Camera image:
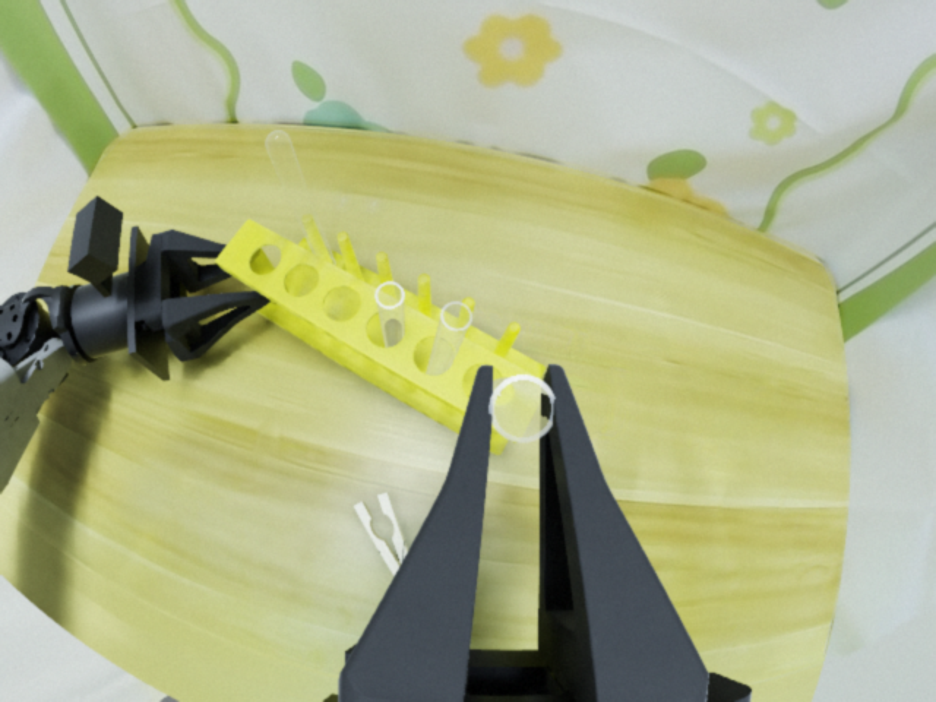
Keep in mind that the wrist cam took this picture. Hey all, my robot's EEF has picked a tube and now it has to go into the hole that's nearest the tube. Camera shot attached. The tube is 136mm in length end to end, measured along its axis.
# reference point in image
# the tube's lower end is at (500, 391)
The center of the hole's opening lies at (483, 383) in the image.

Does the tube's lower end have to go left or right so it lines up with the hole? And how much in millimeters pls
8.1 mm left
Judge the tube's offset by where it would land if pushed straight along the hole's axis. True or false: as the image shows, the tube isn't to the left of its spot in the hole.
True
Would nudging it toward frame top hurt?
No
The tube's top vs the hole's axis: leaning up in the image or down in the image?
Down
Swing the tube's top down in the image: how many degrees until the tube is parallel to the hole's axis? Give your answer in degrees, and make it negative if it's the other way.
-13.1
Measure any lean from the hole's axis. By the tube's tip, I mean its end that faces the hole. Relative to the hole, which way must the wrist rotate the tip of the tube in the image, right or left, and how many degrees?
Left, 7.2 degrees
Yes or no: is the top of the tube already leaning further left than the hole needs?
yes
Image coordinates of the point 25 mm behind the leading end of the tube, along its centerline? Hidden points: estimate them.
(502, 393)
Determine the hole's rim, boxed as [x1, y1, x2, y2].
[462, 363, 503, 403]
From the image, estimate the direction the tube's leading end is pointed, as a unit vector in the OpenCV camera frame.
[0.04, 0.07, 1.00]
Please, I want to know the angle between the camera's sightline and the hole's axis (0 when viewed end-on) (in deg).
14.5
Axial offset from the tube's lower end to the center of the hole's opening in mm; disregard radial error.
Can't tell exactly from nearly end-on: about 0 to 24 mm. A side view would settle it.
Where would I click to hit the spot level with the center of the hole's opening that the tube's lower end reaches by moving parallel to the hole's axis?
(497, 394)
